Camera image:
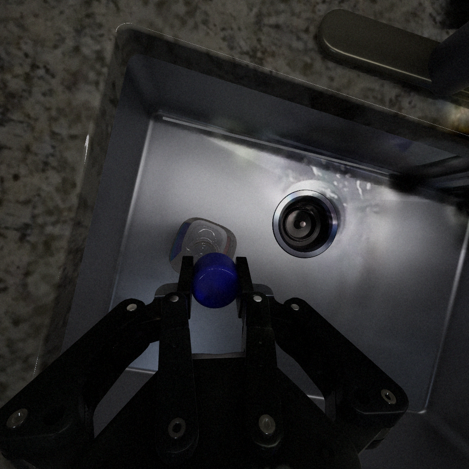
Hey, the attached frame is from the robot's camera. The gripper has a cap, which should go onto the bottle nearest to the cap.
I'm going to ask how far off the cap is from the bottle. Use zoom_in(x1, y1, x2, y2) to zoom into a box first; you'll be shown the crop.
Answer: zoom_in(170, 210, 270, 310)
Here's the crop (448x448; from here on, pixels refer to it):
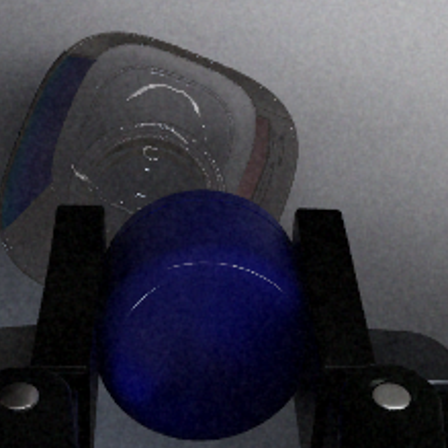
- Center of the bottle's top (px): (145,213)
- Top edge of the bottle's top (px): (145,145)
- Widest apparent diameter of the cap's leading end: 199 px
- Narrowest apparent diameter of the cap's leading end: 179 px
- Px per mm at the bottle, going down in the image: 5.4
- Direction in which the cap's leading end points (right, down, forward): [-0.11, -0.30, 0.95]
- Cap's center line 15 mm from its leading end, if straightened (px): (204,302)
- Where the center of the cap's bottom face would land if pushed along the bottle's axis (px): (195,247)

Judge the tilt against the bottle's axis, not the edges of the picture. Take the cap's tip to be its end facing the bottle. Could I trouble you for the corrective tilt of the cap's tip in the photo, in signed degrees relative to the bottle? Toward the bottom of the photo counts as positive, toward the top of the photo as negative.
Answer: +15°

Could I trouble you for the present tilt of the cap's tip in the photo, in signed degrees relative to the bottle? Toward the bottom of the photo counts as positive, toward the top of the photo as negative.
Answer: -15°

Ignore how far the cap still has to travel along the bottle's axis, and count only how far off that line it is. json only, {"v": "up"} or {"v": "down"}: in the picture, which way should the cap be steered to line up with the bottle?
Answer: {"v": "up"}
